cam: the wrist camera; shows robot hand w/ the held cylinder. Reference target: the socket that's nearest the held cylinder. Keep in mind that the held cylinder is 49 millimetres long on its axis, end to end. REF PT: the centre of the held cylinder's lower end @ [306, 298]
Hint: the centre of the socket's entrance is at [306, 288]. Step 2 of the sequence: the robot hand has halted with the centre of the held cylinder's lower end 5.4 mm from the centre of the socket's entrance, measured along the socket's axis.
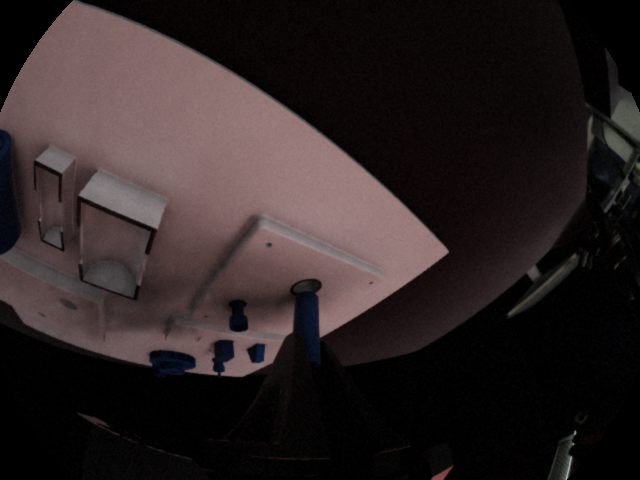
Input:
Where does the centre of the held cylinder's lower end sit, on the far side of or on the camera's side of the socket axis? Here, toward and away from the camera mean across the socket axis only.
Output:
far side
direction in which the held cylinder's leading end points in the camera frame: [-0.03, -0.62, 0.79]
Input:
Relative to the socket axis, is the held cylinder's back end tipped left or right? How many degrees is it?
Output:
11° left
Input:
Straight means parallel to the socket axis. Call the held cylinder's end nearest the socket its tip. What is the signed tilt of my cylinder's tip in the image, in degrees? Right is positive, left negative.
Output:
11°
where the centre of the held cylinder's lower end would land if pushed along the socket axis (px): [305, 291]
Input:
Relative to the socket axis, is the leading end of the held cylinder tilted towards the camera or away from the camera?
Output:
away
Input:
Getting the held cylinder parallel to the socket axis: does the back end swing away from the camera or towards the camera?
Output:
away
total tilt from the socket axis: 15°
